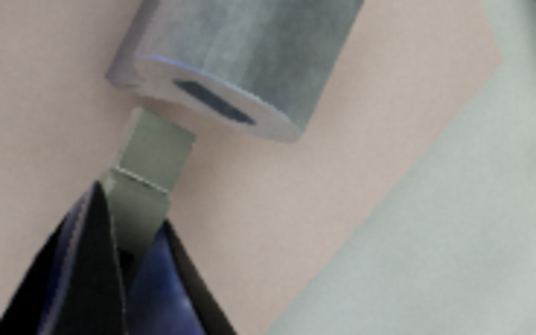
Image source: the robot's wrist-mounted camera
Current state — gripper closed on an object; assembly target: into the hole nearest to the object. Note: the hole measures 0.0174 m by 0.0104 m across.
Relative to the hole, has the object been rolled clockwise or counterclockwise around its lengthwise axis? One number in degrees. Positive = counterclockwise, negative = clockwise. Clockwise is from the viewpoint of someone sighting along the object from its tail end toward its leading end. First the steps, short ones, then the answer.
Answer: Across its leading end, its midline runs from (138, 106) to (193, 135)
Matched to the hole, that would run from (141, 106) to (190, 134)
So it's rolled about 12° counterclockwise
=> 12
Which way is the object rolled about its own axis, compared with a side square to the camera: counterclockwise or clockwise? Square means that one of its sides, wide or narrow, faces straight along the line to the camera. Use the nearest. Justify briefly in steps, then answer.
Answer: Across its leading end, its midline runs from (138, 106) to (193, 135)
Square to the camera, that would run from (136, 107) to (196, 134)
So it's rolled about 19° clockwise
=> clockwise
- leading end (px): (166, 120)
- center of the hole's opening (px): (214, 102)
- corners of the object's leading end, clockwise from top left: (134, 106), (142, 105), (198, 135), (188, 135)
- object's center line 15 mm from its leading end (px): (131, 196)
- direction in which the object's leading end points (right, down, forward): [0.41, -0.90, 0.14]
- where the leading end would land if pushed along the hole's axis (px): (182, 87)
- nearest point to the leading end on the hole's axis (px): (198, 136)
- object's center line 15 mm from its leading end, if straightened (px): (130, 195)
